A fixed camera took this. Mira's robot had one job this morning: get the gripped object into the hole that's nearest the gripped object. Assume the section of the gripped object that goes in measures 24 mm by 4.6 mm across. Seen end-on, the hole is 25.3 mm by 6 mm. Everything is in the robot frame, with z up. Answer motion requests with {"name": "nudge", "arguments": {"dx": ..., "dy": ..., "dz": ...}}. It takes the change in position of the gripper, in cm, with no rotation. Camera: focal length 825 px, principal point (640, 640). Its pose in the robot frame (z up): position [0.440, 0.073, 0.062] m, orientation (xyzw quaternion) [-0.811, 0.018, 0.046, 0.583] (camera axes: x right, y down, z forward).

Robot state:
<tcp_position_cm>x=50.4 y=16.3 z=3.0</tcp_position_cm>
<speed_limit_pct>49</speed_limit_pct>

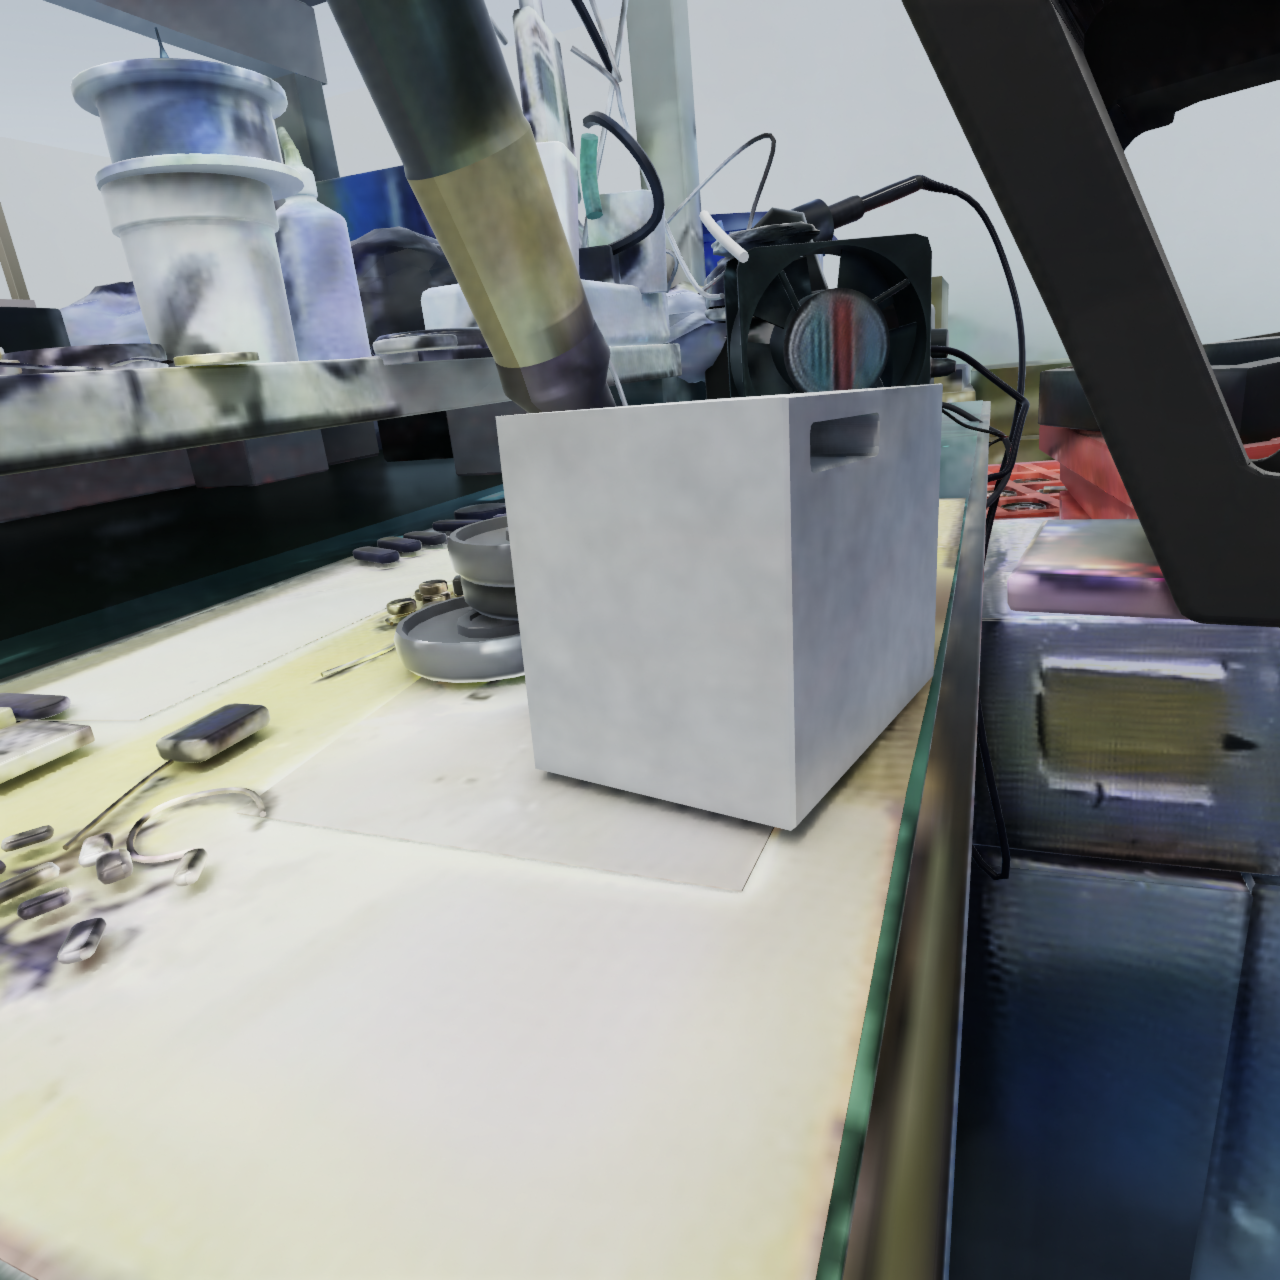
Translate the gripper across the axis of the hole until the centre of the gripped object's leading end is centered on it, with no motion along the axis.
{"name": "nudge", "arguments": {"dx": -0.2, "dy": -0.4, "dz": 1.6}}
